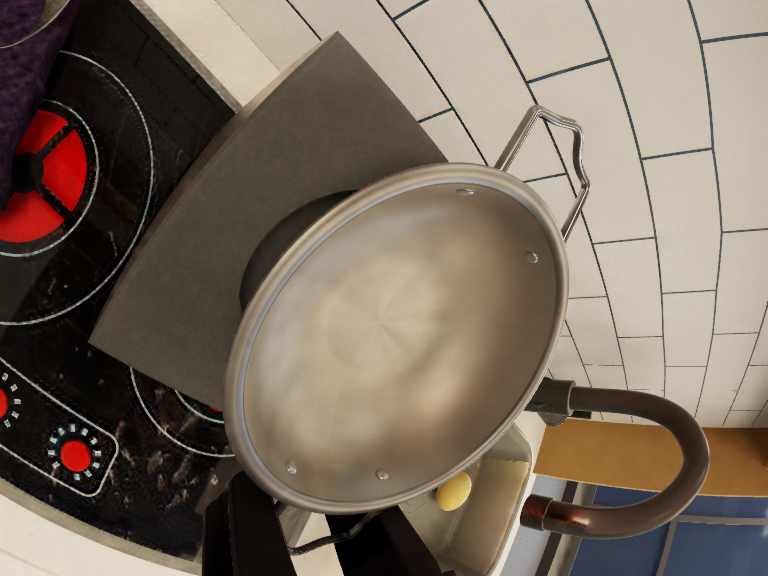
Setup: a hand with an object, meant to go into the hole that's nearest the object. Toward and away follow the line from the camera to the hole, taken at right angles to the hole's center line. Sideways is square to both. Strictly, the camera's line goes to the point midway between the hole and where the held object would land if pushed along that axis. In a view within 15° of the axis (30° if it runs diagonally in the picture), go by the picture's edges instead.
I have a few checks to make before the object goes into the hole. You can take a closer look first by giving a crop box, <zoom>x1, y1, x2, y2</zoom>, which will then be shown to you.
<zoom>120, 30, 540, 450</zoom>
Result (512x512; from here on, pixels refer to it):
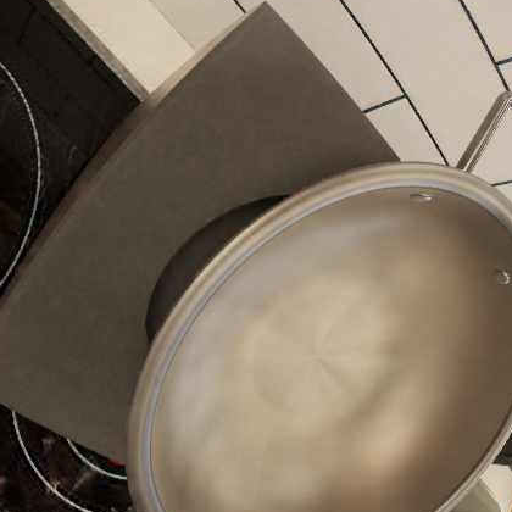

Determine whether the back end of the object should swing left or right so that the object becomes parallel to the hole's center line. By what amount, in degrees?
11° left

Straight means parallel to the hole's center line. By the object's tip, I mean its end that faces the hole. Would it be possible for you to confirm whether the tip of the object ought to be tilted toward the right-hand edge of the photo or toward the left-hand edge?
It ought to be tilted toward the right-hand edge.

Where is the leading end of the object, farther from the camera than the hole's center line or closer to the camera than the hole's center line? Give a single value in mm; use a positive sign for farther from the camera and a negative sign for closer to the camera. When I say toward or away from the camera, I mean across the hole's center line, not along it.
-2

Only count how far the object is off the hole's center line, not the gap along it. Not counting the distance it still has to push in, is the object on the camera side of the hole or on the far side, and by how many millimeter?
On the camera side, 2 mm.

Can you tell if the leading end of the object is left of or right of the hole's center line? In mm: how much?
3 mm right

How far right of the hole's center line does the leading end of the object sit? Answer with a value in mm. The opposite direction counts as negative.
3

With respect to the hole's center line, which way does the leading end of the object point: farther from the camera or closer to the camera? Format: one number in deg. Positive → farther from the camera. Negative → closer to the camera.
3

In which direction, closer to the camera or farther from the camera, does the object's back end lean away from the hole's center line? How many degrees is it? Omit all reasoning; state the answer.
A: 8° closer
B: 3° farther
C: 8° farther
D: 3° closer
D
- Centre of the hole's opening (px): [287, 330]
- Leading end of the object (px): [315, 355]
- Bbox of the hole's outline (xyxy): [145, 194, 411, 431]
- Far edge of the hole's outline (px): [332, 412]
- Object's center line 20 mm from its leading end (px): [359, 396]
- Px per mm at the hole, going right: 3.6
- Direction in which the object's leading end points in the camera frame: [-0.48, -0.38, 0.80]
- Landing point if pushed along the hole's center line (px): [295, 319]
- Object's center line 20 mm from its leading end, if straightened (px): [345, 409]
